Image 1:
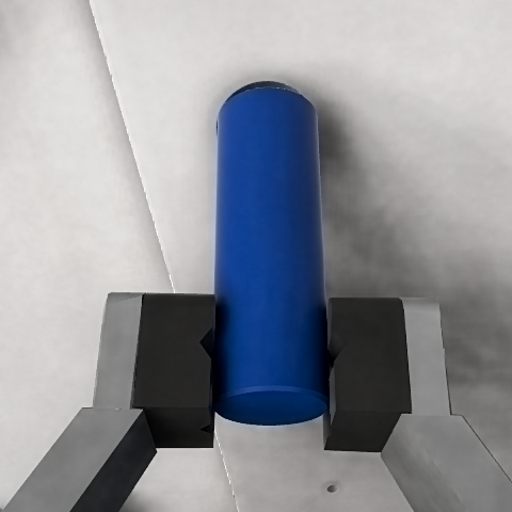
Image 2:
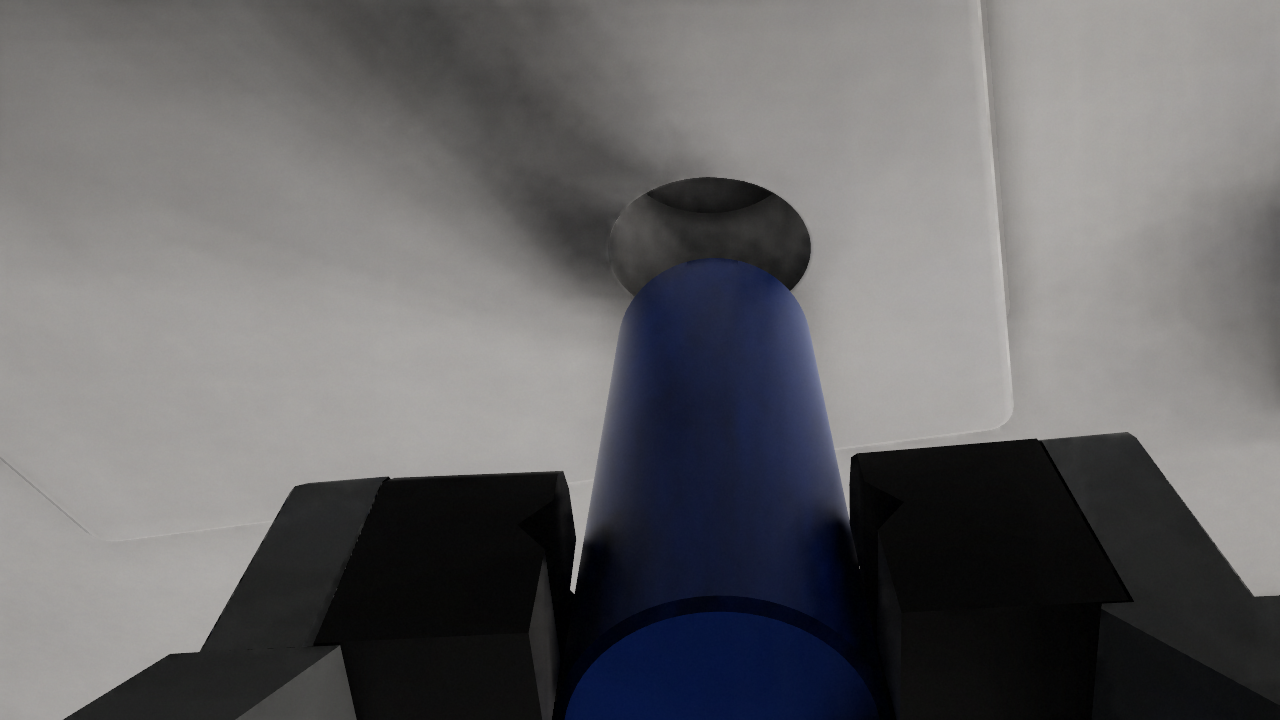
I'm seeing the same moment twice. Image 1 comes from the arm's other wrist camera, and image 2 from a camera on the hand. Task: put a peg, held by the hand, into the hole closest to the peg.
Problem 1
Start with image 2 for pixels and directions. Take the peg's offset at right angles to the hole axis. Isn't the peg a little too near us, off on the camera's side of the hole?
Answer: No

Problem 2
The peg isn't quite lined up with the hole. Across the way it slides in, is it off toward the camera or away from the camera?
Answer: away

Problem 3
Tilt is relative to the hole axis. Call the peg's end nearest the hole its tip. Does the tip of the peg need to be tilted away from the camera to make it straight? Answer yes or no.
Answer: no

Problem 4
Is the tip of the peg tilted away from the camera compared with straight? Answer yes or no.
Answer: yes

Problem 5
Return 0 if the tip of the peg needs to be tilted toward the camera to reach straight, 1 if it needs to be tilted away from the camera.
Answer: 0
